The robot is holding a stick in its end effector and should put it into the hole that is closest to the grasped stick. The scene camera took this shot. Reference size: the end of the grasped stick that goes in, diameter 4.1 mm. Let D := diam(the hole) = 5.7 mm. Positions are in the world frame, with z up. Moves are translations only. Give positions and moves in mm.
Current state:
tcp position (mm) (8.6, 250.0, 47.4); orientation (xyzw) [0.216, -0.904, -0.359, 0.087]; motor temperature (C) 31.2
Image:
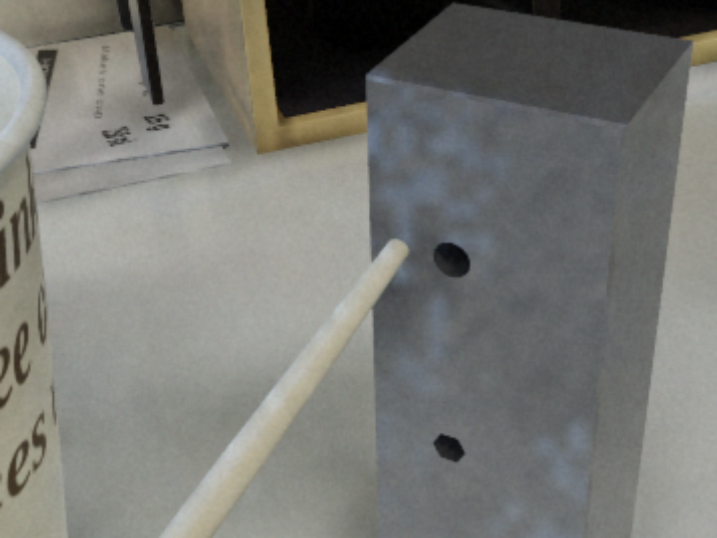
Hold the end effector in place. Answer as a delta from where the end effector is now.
(0.0, 0.0, 0.0)
